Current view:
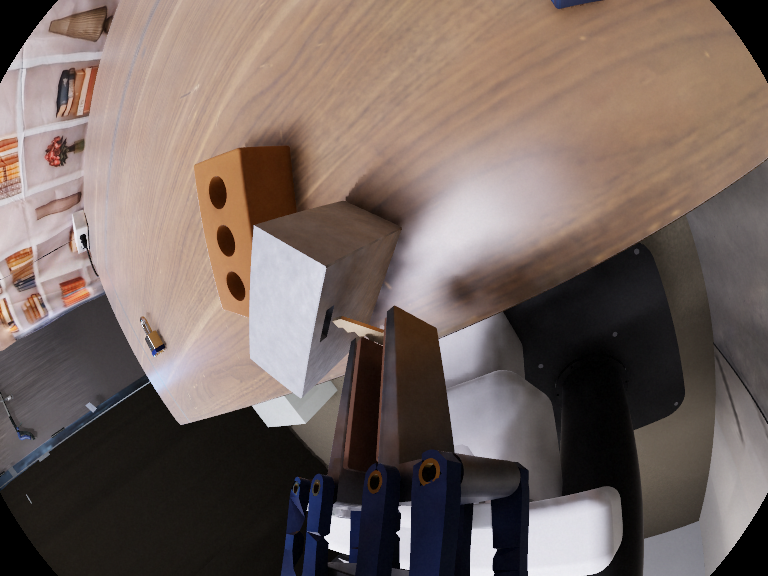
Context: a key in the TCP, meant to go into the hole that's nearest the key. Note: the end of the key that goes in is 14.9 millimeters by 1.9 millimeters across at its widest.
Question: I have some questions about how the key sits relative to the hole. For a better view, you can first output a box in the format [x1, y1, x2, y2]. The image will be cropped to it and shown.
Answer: [290, 270, 390, 370]
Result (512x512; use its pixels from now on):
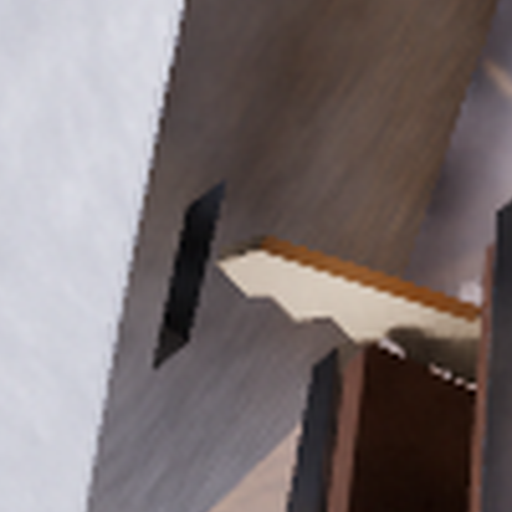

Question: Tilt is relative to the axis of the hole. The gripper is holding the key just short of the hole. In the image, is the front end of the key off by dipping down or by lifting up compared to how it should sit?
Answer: down
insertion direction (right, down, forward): [-0.85, -0.47, 0.26]
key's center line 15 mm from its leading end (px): [396, 315]
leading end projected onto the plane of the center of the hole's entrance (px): [206, 245]
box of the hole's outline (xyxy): [150, 177, 227, 373]
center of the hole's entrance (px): [187, 278]

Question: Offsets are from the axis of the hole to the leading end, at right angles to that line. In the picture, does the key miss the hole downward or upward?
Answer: It misses upward in the picture.

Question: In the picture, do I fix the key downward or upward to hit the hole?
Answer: Fix it downward in the picture.

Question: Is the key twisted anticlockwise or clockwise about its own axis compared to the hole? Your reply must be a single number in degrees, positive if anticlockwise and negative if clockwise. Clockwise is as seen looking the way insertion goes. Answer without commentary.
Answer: +8

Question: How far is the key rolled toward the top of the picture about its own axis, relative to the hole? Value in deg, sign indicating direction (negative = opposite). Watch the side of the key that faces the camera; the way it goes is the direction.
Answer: -8

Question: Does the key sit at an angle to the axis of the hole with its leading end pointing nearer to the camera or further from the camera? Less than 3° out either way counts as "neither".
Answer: nearer

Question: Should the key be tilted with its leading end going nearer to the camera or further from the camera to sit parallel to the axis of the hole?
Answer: further
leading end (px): [219, 253]
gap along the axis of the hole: 1.3 mm
